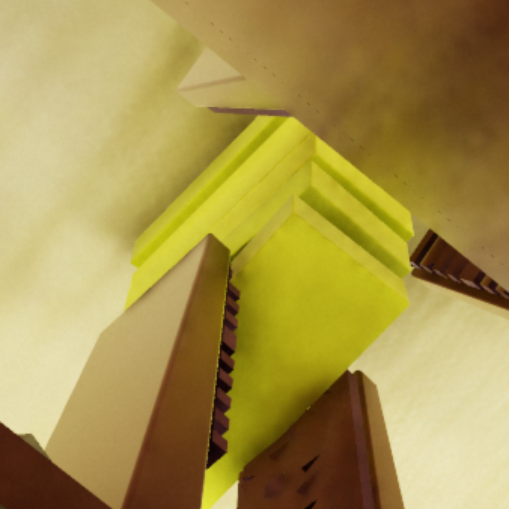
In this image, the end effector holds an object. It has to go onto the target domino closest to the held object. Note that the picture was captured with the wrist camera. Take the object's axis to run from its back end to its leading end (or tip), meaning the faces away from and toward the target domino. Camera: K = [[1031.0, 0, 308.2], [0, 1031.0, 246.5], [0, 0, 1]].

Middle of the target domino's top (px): (251, 323)
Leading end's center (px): (243, 351)
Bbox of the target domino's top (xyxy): [98, 183, 414, 441]
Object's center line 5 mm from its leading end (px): (242, 369)
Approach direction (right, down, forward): [-0.01, -0.55, 0.84]
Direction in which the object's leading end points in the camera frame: [-0.02, -0.39, 0.92]
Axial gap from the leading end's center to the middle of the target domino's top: 6 mm
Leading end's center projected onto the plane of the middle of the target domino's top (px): (245, 324)
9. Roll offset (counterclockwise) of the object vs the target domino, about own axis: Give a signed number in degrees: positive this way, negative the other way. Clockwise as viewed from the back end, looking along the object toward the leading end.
4
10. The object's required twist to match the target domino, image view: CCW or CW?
CW
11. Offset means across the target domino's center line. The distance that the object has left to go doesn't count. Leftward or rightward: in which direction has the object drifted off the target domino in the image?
Leftward
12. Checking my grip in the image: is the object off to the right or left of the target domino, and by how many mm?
Left, 1 mm
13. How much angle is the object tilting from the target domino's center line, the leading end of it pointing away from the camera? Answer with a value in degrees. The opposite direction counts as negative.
10
